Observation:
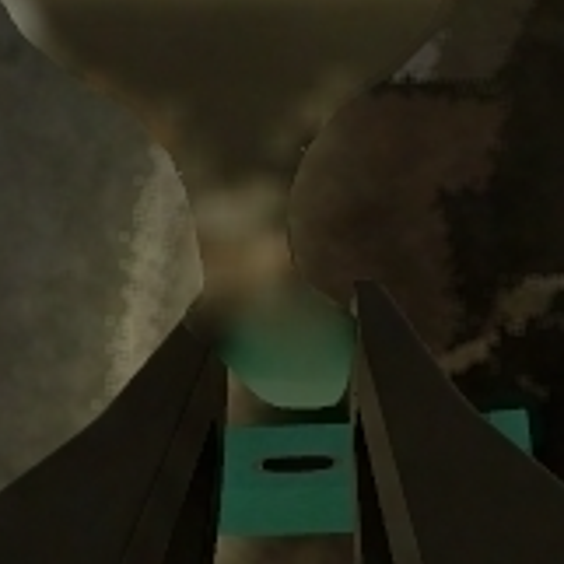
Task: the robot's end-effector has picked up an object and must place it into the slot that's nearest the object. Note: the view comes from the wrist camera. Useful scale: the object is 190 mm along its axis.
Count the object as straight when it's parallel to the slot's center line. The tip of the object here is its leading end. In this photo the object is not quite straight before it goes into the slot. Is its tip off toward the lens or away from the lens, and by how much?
Away from the lens, 17°
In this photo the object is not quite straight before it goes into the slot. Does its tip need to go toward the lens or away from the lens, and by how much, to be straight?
Toward the lens, 17°
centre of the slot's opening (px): [296, 464]
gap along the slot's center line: 32 mm
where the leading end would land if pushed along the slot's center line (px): [320, 463]
